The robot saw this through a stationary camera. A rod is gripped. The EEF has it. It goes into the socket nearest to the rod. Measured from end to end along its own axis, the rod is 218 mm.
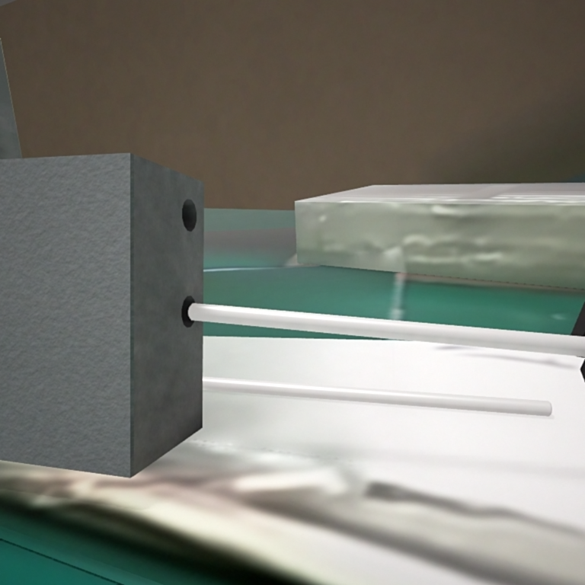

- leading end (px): (190,311)
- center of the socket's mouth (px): (189,311)
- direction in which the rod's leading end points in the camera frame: [-0.97, -0.08, 0.22]
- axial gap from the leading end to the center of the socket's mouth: 2.9 mm
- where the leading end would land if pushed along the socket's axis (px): (181,311)
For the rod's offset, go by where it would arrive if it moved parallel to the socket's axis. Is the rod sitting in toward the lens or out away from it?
in
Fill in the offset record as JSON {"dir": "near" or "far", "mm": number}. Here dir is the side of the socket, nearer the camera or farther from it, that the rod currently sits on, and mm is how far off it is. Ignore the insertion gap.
{"dir": "near", "mm": 4.7}
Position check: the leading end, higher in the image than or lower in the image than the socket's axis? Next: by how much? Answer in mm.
0.1 mm higher
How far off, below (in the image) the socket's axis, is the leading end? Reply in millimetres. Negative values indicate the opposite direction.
-0.1
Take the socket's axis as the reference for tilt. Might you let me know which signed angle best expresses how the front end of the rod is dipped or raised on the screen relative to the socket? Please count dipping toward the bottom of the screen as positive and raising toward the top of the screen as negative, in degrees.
-3°
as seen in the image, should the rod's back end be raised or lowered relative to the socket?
it should be raised.
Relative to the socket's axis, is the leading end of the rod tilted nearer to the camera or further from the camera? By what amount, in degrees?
2° nearer
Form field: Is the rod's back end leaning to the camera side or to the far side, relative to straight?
The back end leans 2° to the far side.
